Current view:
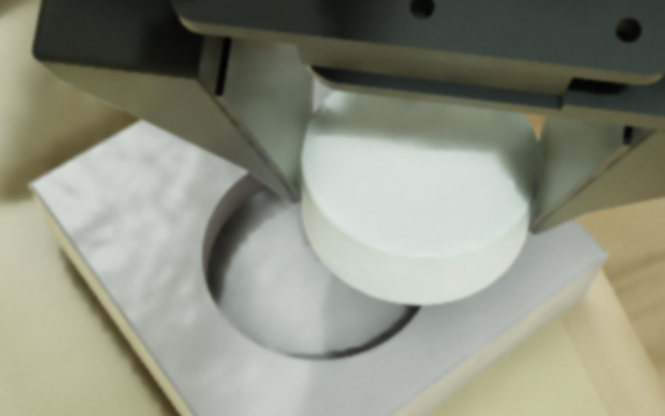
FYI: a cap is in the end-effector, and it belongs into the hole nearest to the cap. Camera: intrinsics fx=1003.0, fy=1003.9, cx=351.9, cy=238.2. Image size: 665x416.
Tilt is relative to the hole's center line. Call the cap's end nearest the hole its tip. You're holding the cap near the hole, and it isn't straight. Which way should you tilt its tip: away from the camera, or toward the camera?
away
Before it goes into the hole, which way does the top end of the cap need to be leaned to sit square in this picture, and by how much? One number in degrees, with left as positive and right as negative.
-2°
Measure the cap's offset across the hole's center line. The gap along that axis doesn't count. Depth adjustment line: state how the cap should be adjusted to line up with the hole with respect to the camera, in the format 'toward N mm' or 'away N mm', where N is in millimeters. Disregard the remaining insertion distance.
toward 7.5 mm
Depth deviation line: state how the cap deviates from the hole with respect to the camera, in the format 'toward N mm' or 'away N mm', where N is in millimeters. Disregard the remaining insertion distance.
away 7.5 mm
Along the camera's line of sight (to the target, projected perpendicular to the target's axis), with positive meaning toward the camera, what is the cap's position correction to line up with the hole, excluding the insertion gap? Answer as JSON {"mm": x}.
{"mm": 7.5}
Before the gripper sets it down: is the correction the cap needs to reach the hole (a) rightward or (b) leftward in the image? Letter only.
b
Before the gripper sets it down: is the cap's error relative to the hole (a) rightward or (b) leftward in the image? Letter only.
a
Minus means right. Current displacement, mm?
-18.0 mm
